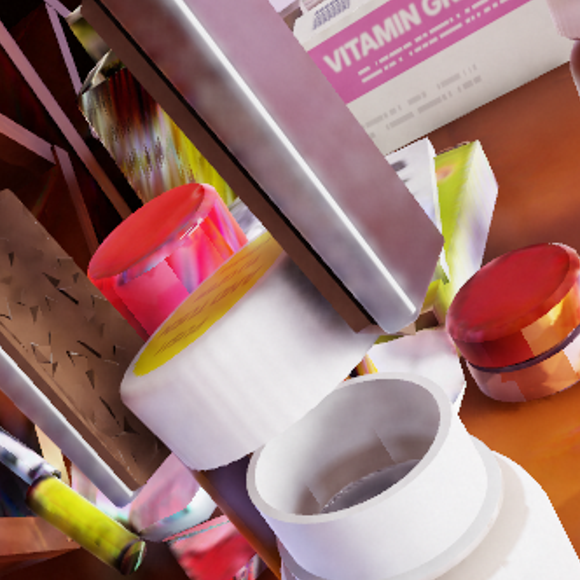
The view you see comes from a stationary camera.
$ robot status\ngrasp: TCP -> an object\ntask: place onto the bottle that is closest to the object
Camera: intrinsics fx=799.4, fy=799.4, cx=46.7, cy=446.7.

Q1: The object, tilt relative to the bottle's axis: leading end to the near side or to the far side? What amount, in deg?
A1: near side, 13 degrees
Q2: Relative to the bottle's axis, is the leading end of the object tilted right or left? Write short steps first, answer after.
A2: Leading end at (283, 373)
10 mm back along its center line: (235, 324)
If it were straight, that would be at (248, 320)
The difference has a component of 13.5 px left
At about 7.53 px/mm, that's 13.5 / 7.53 = 1.8 mm
Its rear end leans asin(1.8 / 10) = 10° that way, so its leading end points right
So: right
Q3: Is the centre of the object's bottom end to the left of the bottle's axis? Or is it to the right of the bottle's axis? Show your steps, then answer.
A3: Leading end at (283, 373), bottle at (341, 443)
Gap along the axis ≈ 14.7 mm
Pushed straight on, it lands at (329, 446)
Its miss has a component of 11.5 px left
Scale that way ≈ 7.05 px/mm
Offset = 11.5 / 7.05 = 1.6 mm
So: left
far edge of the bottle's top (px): (310, 396)
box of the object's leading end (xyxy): [185, 278, 398, 470]
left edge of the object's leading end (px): (184, 458)
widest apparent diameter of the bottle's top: 222 px
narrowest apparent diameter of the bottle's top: 126 px
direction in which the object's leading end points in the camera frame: [0.71, 0.68, 0.16]
